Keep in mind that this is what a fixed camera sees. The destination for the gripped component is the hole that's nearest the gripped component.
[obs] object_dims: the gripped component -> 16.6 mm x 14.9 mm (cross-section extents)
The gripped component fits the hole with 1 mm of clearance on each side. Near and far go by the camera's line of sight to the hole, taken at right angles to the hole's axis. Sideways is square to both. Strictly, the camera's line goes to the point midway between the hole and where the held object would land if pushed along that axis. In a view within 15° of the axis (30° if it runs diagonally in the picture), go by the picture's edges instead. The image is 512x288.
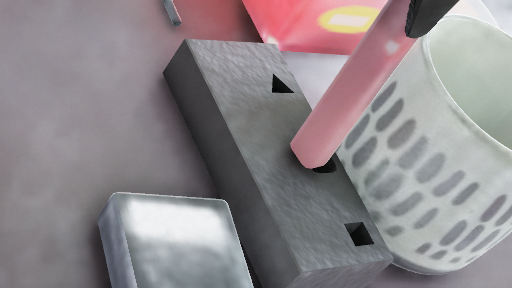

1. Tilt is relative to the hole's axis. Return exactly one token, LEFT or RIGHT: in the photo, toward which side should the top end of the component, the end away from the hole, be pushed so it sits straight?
RIGHT
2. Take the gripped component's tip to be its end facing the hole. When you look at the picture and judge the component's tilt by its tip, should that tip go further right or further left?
The tip should go further left.
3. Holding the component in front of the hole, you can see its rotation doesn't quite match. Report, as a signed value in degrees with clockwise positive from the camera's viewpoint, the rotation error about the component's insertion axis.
-6.1 degrees
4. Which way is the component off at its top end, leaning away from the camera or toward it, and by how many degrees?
Toward the camera, 4.9°
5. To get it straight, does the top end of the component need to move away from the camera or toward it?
Away
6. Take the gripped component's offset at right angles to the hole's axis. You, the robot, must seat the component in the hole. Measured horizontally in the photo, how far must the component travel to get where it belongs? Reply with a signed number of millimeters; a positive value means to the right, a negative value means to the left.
+4.4 mm
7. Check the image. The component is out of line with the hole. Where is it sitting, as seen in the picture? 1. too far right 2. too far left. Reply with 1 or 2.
2
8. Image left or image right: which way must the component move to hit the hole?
Image right
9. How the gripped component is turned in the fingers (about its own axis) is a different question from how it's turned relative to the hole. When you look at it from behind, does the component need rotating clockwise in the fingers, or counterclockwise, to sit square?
clockwise
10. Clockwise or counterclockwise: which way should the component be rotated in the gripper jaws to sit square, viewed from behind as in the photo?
Clockwise
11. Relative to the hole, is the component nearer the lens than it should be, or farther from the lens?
Nearer
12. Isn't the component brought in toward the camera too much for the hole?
Yes
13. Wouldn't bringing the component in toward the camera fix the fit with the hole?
No
